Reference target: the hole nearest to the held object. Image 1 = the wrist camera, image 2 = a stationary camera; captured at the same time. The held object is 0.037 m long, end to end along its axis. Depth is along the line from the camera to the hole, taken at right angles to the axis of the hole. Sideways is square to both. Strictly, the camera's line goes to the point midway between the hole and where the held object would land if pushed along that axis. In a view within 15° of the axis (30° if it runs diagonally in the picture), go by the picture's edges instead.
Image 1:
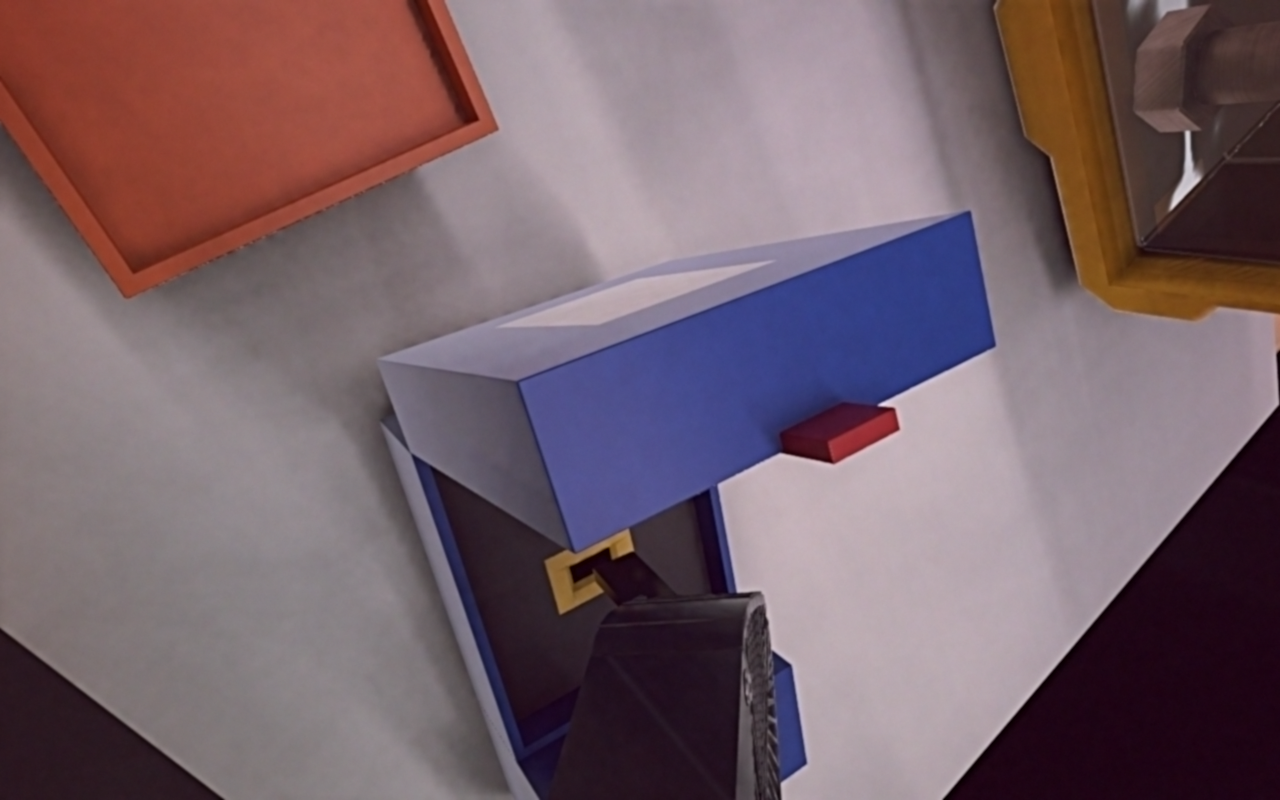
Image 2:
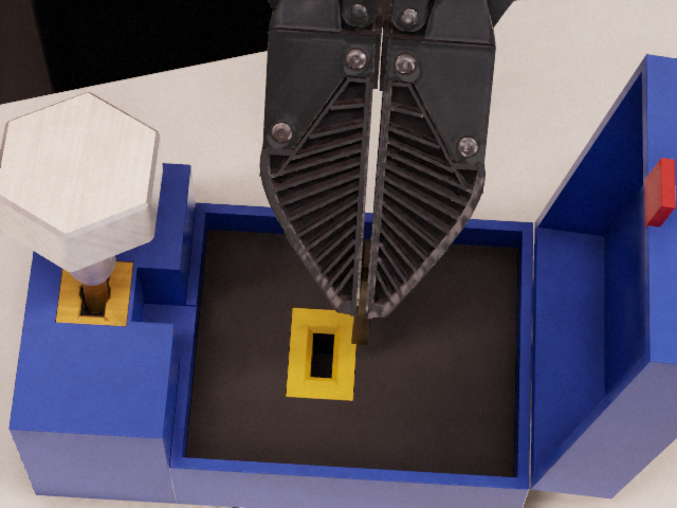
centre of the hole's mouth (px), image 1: x=593, y=567
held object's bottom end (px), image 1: x=614, y=566
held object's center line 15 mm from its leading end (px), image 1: x=641, y=594
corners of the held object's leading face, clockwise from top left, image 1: x=592, y=567, x=633, y=550, x=636, y=565, x=595, y=582
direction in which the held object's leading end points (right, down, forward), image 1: [-0.45, -0.25, 0.86]
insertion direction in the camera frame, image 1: [-0.51, -0.23, 0.83]
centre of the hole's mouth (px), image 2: x=322, y=353
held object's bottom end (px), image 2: x=361, y=324
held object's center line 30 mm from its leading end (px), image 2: x=366, y=269
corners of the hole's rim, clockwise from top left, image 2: x=310, y=327, x=338, y=329, x=335, y=379, x=306, y=377
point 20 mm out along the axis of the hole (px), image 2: x=323, y=324
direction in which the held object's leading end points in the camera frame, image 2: [-0.03, 0.49, 0.87]
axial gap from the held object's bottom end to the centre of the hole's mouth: 18 mm
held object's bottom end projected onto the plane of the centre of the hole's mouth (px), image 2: x=359, y=351
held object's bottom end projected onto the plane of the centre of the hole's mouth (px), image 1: x=582, y=539
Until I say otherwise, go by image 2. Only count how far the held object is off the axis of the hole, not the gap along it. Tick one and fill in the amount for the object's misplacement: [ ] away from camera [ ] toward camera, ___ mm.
Away from camera, 1 mm
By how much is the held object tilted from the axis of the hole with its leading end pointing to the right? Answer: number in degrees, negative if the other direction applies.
-0.5
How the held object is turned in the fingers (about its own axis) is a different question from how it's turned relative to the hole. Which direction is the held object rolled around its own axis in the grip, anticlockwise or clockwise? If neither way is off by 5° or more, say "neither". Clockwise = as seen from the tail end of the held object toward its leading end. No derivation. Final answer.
neither
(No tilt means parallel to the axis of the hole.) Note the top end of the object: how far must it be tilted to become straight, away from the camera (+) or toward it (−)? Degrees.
-4.0°
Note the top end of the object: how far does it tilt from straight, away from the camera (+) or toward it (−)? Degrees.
4.0°
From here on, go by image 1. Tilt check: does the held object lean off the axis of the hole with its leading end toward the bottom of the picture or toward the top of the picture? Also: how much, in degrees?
up, 3.3°
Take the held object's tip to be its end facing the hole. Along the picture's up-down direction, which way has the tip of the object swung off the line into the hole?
Upward
